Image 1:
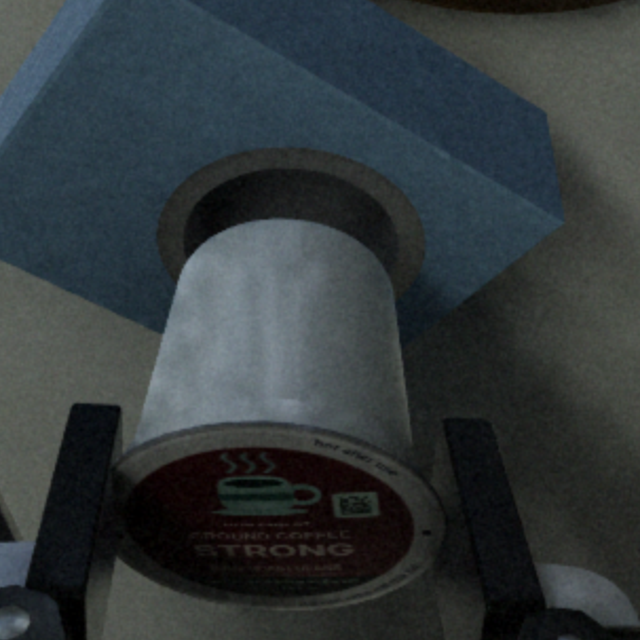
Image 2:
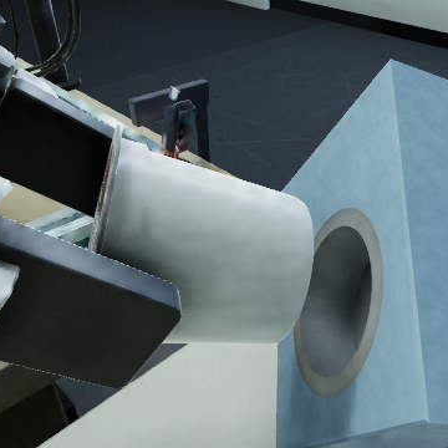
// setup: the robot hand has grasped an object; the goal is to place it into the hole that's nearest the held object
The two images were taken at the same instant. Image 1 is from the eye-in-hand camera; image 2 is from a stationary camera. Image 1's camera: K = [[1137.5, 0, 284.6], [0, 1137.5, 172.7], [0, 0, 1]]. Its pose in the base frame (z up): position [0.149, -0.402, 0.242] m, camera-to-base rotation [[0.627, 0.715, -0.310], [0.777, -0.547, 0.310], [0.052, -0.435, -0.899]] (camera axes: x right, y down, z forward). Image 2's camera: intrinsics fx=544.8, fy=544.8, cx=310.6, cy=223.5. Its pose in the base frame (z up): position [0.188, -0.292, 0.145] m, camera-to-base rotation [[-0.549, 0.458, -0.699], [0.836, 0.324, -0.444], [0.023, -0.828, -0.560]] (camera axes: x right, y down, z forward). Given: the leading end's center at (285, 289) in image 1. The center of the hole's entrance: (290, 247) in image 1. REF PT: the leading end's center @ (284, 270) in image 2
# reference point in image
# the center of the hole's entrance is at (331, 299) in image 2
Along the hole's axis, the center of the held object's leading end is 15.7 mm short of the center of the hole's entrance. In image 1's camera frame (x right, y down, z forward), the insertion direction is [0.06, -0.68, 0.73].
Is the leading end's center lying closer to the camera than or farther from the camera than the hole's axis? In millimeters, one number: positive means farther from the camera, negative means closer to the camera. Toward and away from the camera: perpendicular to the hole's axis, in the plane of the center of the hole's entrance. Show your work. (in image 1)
Image 1: leading end at (285, 289), hole at (290, 247)
Image 2: leading end at (284, 270), hole at (331, 299)
Let g be the gap along the axis, d the offset away from image 1's camera, and s the offset to the right in image 1
s ≈ -0.2 mm
In image 1 it looks 7.1 mm out along the axis: 0.73 g + 0.68 d = 7.1
In image 2 it looks -5.4 mm across the axis (down is positive): 0.81 d + 0.59 s = -5.4
Solving: g = 15.8 mm, d = -6.5 mm
=> -6.5
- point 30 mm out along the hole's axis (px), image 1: (280, 380)
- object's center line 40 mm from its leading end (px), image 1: (269, 500)
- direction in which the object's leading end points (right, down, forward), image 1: [0.06, -0.69, 0.72]
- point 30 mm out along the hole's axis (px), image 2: (221, 282)
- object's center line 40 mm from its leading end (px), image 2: (114, 241)
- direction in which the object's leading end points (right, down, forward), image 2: [0.91, 0.19, 0.38]
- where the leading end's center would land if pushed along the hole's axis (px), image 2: (341, 280)
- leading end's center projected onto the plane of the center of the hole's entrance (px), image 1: (290, 223)
